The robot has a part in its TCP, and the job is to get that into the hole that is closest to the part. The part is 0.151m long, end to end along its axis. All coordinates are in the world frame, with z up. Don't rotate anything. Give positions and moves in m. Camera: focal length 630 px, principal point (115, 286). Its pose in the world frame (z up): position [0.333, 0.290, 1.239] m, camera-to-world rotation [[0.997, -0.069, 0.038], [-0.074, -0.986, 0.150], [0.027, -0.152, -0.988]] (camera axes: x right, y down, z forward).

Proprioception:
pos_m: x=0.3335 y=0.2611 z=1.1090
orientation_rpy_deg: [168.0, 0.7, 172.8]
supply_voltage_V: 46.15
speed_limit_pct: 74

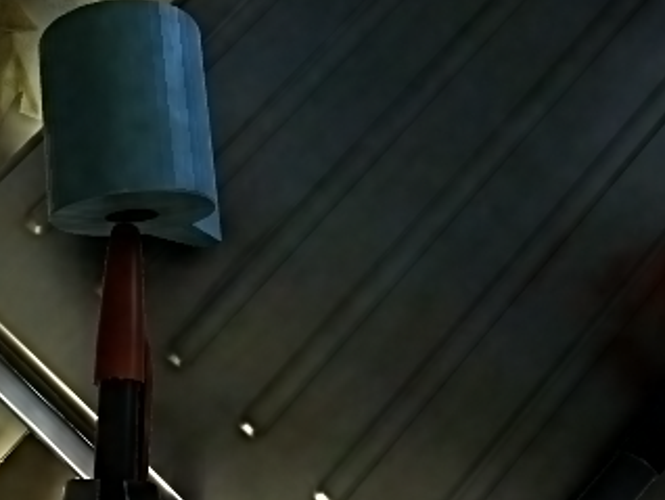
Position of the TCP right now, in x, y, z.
x=0.3335 y=0.2611 z=1.1090
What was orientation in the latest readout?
[168.0, 0.7, 172.8]
